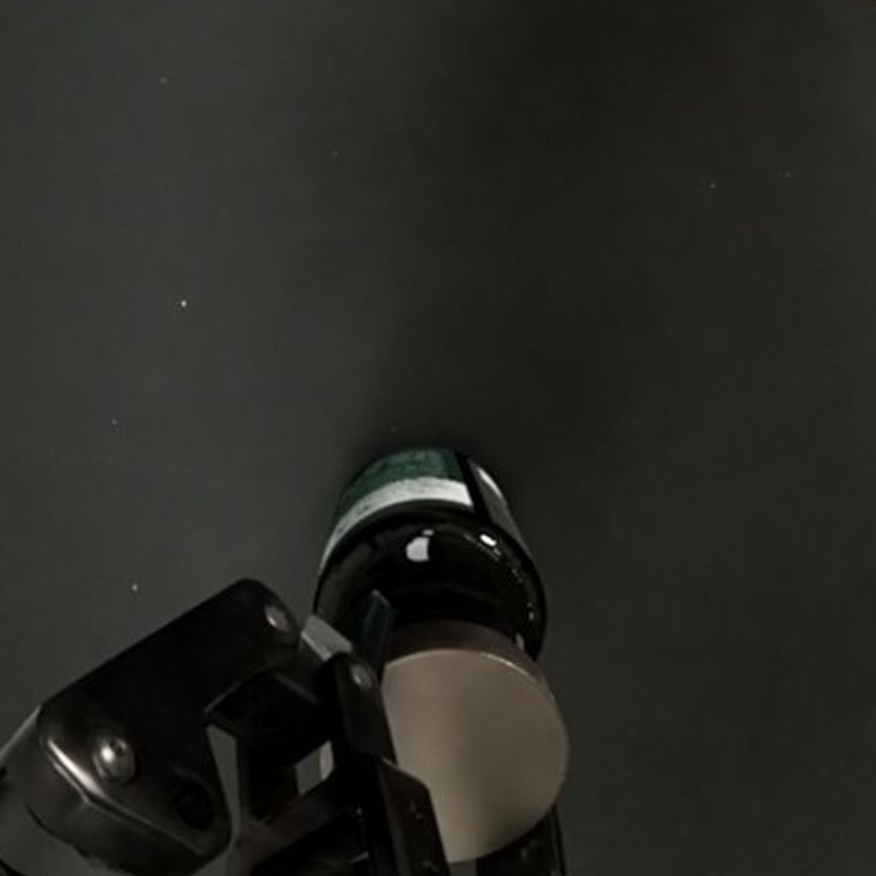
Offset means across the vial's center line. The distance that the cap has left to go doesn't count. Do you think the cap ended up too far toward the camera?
No
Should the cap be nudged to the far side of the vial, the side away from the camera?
No
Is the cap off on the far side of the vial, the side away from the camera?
Yes
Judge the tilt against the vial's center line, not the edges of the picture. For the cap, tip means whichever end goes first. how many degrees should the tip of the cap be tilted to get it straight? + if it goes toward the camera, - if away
+5.3°
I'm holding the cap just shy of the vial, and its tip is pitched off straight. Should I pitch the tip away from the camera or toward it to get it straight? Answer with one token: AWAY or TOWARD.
TOWARD
